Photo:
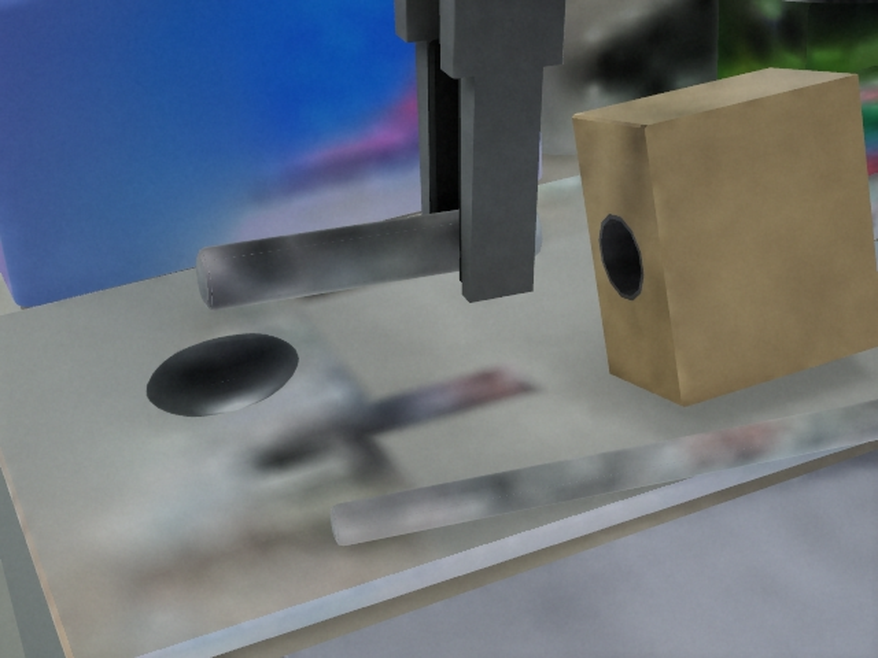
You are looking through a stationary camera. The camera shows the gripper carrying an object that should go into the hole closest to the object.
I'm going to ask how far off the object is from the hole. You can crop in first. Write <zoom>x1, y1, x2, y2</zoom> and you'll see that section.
<zoom>370, 90, 810, 530</zoom>
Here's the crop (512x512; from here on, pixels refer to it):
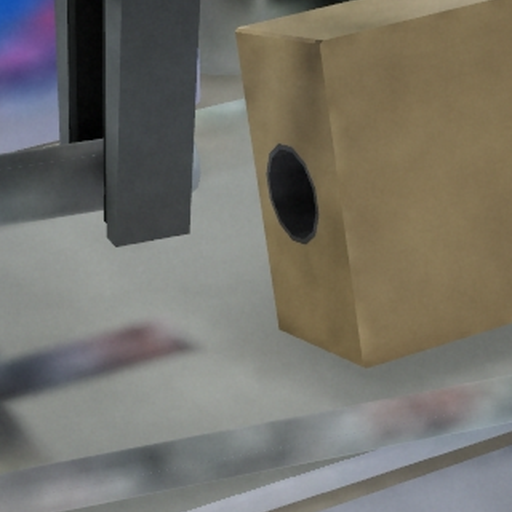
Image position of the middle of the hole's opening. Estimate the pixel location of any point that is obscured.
[292, 194]
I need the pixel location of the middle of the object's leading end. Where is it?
[189, 161]
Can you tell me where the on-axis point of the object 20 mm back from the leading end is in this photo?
[80, 177]
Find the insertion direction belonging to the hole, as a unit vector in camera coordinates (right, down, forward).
[0.91, -0.25, 0.33]
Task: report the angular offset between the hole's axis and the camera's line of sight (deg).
64
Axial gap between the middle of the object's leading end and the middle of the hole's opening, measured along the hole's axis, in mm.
18.2 mm
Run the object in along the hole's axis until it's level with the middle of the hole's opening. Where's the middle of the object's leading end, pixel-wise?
[282, 136]
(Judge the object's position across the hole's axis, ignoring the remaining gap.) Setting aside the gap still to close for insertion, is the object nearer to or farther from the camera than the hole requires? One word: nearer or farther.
nearer
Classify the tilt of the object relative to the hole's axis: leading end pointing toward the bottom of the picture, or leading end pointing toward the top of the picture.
Down
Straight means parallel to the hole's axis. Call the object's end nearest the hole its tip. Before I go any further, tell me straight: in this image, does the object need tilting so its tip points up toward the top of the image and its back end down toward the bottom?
Yes
